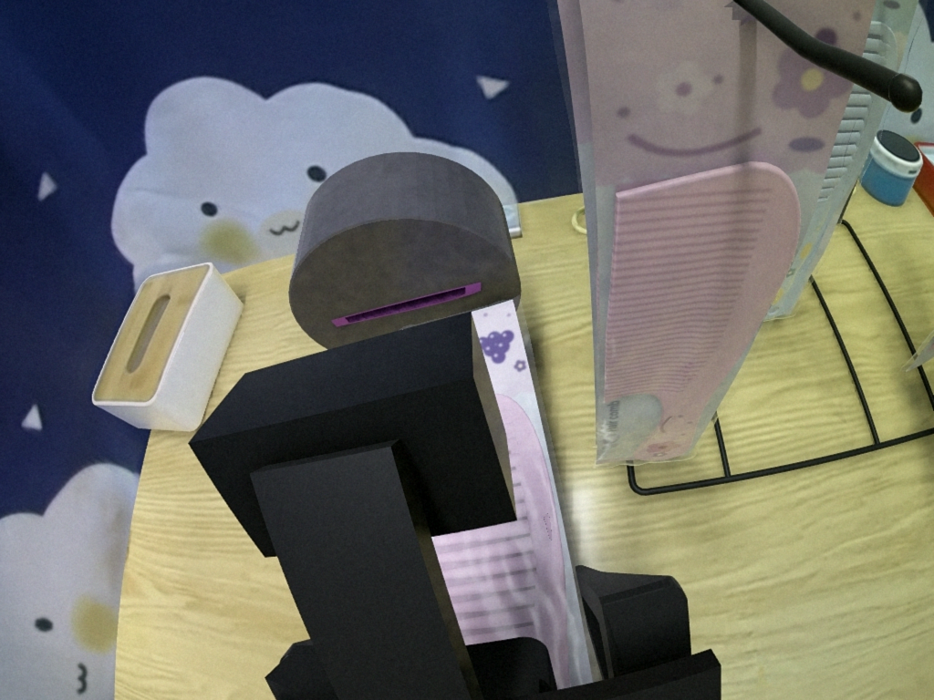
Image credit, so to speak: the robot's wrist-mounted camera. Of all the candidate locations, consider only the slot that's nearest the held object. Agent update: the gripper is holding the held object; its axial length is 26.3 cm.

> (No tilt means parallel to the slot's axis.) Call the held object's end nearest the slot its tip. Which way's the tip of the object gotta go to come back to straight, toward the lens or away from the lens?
Away

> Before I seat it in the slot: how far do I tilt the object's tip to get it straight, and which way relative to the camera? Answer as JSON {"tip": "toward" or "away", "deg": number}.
{"tip": "away", "deg": 2.8}

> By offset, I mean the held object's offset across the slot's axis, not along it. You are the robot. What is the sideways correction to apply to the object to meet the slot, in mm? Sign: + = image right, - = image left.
-26.2 mm

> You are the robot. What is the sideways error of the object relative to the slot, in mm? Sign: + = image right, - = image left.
+26.2 mm

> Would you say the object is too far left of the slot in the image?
No

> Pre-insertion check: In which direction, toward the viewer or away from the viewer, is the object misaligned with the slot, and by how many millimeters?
Toward the viewer, 5.4 mm

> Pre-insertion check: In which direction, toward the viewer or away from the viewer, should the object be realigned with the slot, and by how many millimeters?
Away from the viewer, 5.4 mm

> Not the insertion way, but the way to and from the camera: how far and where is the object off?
5.4 mm too close to the camera

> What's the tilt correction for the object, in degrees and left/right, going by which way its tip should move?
3.5° right

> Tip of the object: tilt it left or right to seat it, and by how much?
Right by 3.5°
